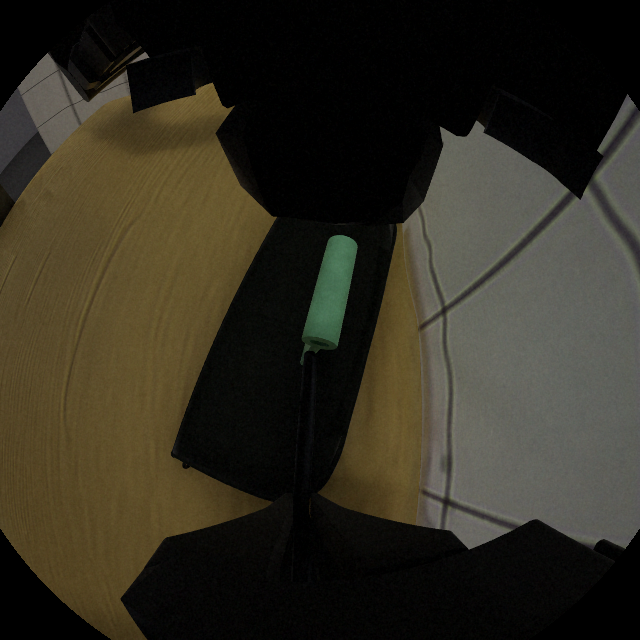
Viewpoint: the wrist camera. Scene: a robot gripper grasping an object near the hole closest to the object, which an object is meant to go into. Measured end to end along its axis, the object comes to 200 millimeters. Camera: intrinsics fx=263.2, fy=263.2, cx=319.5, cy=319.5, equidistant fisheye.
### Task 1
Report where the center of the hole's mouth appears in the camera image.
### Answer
(319, 343)
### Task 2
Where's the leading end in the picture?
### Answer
(310, 350)
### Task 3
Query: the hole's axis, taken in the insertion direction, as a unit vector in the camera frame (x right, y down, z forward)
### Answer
[0.22, -0.90, 0.38]
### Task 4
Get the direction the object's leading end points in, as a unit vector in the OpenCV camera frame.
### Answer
[0.07, -0.99, 0.10]
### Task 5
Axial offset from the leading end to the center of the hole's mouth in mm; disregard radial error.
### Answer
3 mm
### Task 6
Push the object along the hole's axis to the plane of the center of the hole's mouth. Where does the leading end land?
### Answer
(312, 343)
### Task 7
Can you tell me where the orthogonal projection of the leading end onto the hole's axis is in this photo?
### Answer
(317, 350)
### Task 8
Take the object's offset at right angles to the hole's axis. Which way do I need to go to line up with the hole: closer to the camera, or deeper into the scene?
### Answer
Closer to the camera.
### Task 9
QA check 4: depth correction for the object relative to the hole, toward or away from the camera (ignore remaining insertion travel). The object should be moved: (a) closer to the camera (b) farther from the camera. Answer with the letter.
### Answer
a
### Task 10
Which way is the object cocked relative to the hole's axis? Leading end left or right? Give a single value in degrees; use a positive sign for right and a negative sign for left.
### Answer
-9
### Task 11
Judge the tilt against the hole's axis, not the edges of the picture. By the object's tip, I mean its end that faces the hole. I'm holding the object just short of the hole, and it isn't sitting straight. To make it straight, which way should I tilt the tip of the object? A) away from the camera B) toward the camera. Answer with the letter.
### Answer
A
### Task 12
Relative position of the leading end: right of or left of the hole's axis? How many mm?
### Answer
left, 3 mm
